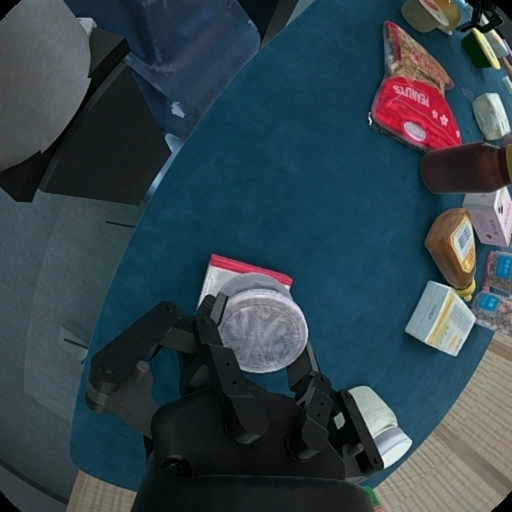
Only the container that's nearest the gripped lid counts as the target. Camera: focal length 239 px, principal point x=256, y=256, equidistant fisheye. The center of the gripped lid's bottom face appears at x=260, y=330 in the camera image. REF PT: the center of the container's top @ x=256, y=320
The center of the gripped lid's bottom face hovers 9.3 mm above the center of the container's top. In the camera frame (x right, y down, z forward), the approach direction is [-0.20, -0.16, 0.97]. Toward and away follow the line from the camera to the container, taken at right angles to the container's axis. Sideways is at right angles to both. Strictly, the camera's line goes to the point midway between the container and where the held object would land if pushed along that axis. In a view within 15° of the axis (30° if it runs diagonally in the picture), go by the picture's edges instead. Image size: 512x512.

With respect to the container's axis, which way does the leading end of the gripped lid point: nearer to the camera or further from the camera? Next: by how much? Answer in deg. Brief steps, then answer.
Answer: Leading end at x=260, y=330
10 mm back along its center line: x=260, y=339
If it were straight, that would be at x=263, y=337
The difference has a component of 0.1 px further from the camera
At about 1.3 px/mm, that's 0.1 / 1.3 = 0.1 mm
Its rear end leans asin(0.1 / 10) = 1° that way, so its leading end points nearer to the camera
Answer: Nearer, 1°
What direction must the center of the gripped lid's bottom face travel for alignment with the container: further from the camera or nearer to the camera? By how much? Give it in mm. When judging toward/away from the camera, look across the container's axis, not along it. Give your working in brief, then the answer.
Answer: Leading end at x=260, y=330, container at x=256, y=320
Gap along the axis ≈ 9.3 mm
Pushed straight on, it lands at x=257, y=325
Its miss has a component of 4.6 px further from the camera
Scale that way ≈ 1.23 px/mm
Offset = 4.6 / 1.23 = 3.7 mm
Answer: Nearer, 3.7 mm
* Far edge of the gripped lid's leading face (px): x=276, y=362
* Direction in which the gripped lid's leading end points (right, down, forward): [0.02, -0.26, 0.97]
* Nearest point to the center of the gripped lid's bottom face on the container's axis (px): x=259, y=325
